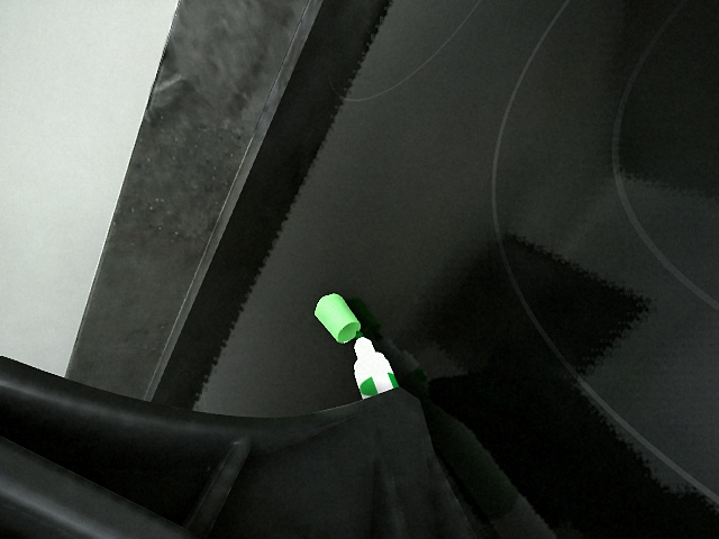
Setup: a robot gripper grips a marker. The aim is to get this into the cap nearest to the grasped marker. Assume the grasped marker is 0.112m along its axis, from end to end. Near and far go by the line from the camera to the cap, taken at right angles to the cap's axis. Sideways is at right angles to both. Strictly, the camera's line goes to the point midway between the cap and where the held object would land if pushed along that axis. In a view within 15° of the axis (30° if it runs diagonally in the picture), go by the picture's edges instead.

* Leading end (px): (357, 331)
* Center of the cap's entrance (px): (348, 332)
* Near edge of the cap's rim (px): (344, 326)
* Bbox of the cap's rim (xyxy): [337, 322, 359, 342]
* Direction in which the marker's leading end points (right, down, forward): [-0.30, -0.63, 0.72]
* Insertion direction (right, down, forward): [-0.55, -0.53, 0.65]
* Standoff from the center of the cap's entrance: 2.7 mm
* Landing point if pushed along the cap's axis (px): (354, 328)
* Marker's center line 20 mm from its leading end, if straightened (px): (379, 358)
